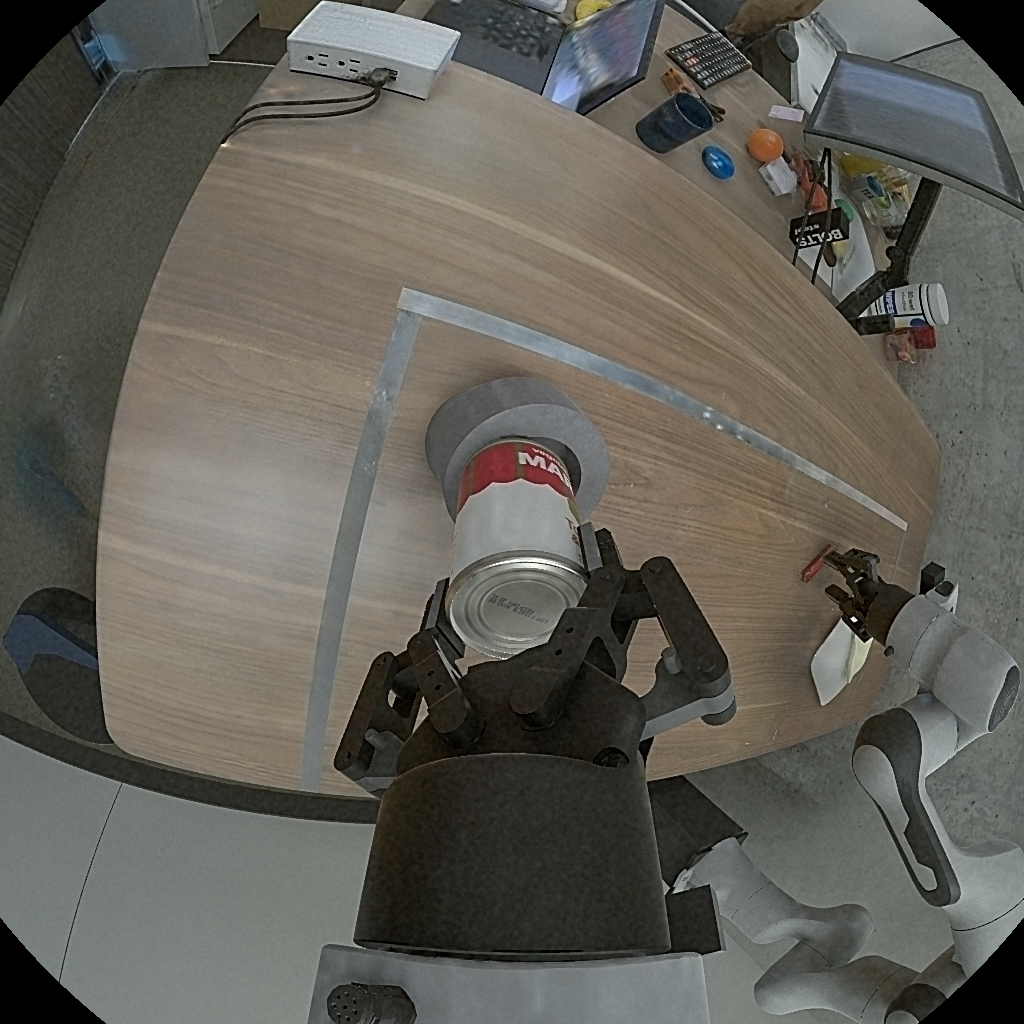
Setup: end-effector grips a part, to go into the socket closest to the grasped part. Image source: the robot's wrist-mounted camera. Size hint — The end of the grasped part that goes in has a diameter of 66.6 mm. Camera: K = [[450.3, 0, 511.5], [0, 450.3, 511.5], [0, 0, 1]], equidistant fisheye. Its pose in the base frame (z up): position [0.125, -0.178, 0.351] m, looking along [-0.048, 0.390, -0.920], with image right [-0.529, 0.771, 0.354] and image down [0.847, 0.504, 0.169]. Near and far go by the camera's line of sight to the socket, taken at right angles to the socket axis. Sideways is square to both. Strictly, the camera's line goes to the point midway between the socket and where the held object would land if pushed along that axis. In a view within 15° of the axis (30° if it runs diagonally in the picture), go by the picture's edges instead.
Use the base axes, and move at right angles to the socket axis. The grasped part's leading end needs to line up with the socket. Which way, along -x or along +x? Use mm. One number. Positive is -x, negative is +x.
4.5

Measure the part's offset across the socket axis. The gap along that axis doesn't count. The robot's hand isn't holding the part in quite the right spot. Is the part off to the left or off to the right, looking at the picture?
It's off to the left.

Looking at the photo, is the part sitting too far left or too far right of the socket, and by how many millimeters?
Too far left, 9.5 mm

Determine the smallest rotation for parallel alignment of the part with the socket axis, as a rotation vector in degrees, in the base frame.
[-9, -7, 5]

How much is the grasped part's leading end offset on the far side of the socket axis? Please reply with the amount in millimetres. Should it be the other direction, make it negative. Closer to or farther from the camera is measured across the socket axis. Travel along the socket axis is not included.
-9.4

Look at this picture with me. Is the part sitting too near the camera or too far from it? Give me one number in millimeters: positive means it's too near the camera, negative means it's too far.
+9.4 mm

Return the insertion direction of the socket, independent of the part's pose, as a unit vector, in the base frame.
[-0.41, -0.18, -0.90]

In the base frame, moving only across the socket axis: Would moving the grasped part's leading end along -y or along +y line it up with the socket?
+y

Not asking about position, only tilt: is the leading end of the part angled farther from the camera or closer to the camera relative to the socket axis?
Farther

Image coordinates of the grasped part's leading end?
x=514, y=487

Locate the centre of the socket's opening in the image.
x=530, y=484

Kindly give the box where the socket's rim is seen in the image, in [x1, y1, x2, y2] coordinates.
[477, 436, 581, 527]

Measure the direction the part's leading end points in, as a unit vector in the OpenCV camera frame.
[-0.03, -0.58, 0.81]

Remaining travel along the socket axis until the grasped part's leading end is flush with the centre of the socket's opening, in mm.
7.8 mm

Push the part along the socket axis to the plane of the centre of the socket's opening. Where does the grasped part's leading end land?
x=511, y=480
